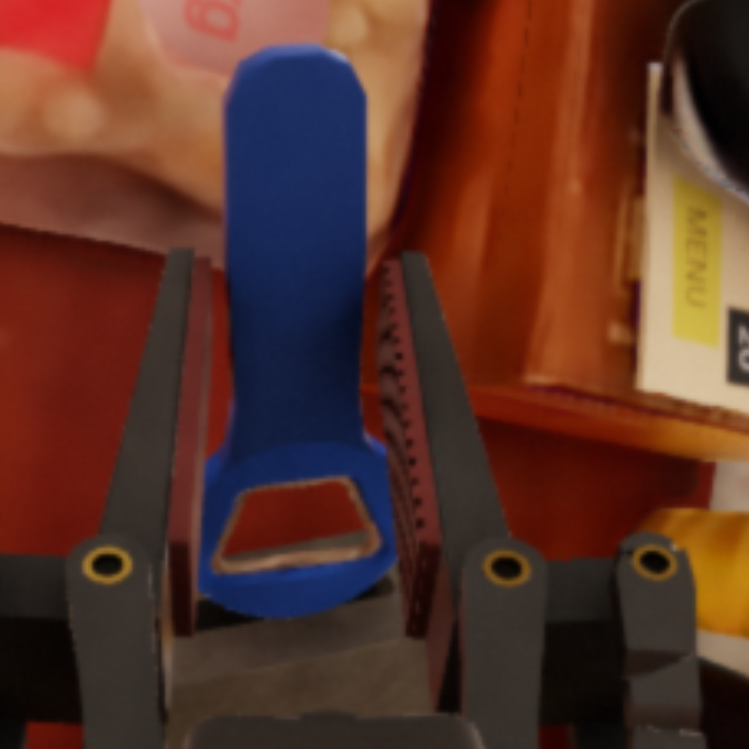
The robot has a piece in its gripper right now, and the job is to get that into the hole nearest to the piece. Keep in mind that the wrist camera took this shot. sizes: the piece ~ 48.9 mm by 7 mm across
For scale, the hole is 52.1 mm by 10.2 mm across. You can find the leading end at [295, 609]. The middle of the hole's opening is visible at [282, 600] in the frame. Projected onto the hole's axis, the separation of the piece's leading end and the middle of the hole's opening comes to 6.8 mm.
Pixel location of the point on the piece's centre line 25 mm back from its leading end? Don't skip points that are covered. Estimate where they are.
[295, 522]

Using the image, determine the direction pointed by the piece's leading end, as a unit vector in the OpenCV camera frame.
[0.00, 0.91, 0.42]

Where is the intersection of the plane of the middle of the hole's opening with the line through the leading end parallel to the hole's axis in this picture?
[294, 631]

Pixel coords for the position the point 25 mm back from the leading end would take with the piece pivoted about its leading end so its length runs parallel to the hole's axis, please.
[296, 521]

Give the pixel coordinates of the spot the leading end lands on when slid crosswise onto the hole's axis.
[282, 578]

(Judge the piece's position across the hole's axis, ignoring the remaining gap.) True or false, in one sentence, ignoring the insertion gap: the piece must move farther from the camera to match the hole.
True, it must move farther from the camera.

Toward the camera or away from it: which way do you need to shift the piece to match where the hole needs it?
Away

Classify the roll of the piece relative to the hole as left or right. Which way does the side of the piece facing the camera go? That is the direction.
left

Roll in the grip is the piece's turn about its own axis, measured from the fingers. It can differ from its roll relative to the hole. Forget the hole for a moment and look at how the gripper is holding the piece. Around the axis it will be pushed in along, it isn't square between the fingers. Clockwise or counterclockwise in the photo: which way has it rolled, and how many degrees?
counterclockwise, 10 degrees

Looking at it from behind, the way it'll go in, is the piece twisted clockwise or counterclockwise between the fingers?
counterclockwise

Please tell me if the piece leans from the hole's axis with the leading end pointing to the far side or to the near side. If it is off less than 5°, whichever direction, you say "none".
none
